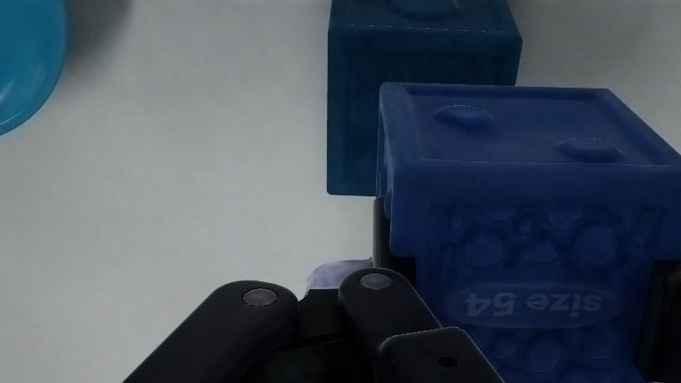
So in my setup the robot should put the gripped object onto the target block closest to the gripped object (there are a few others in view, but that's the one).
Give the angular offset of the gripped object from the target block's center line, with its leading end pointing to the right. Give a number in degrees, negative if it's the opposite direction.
-3

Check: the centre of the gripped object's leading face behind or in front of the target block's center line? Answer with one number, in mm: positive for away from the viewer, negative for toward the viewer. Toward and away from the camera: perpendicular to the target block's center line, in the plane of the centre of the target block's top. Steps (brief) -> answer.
Leading end at (484,190), target block at (418,123)
Gap along the axis ≈ 44.9 mm
Pushed straight on, it lands at (465,106)
Its miss has a component of 7.6 px toward the viewer
Scale that way ≈ 3.05 px/mm
Offset = 7.6 / 3.05 = 2.5 mm
So: -2.5

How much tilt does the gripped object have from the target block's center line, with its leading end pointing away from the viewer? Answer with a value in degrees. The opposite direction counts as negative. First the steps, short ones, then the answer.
Leading end at (484,190)
50 mm back along its center line: (525,297)
If it were straight, that would be at (516,330)
The difference has a component of 28.4 px toward the viewer
At about 3.83 px/mm, that's 28.4 / 3.83 = 7.4 mm
Its rear end leans asin(7.4 / 50) = 9° that way, so its leading end points away from the viewer
So: 9

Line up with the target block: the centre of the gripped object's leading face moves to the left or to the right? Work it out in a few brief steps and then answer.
Leading end at (484,190), target block at (418,123)
Gap along the axis ≈ 44.9 mm
Pushed straight on, it lands at (465,106)
Its miss has a component of 48.7 px to the right
Scale that way ≈ 3.43 px/mm
Offset = 48.7 / 3.43 = 14.2 mm
So: Left
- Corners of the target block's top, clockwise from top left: (327,30), (524,37), (497,203), (326,198)
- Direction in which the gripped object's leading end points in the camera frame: [-0.03, -0.47, 0.88]
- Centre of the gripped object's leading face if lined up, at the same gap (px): (429,208)
